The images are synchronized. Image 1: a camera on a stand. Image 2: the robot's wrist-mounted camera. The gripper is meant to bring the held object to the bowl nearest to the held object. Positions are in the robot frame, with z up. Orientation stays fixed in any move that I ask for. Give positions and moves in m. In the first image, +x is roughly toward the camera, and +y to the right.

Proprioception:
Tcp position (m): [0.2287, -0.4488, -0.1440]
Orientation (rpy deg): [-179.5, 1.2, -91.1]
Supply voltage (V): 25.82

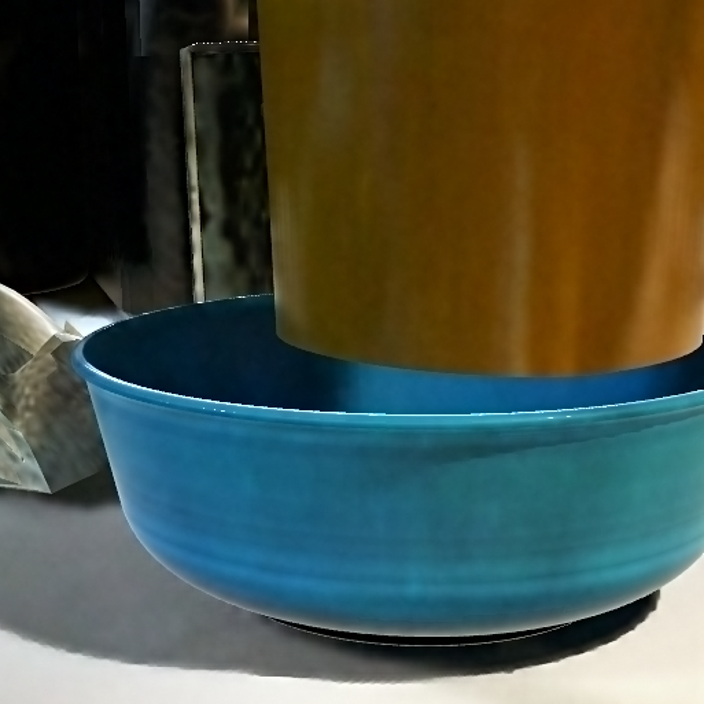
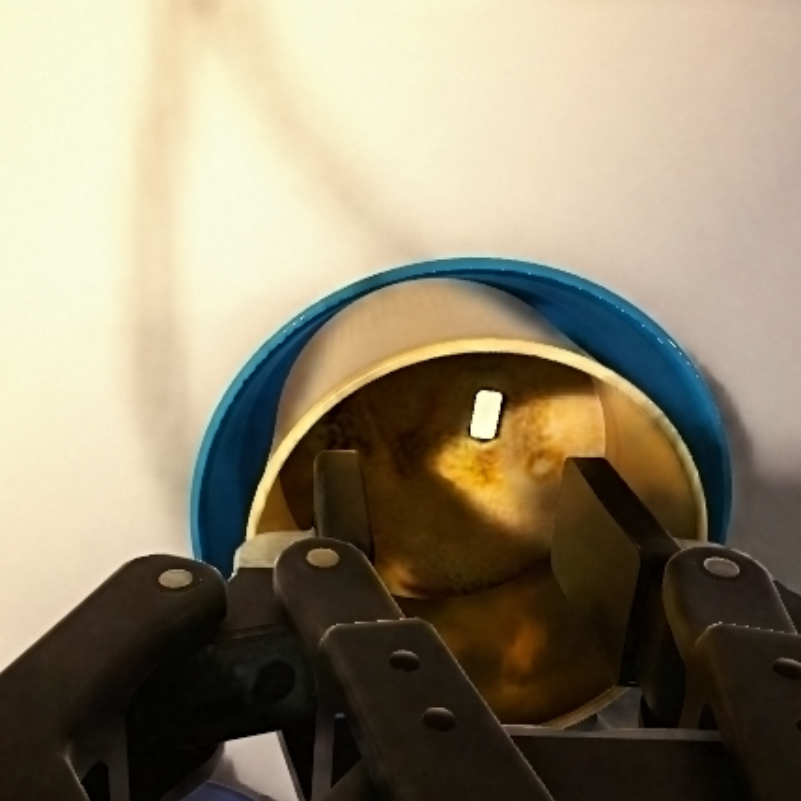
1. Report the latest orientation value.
[-179.5, 1.2, -91.1]
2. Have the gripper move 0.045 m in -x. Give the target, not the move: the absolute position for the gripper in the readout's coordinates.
[0.1837, -0.4488, -0.1440]
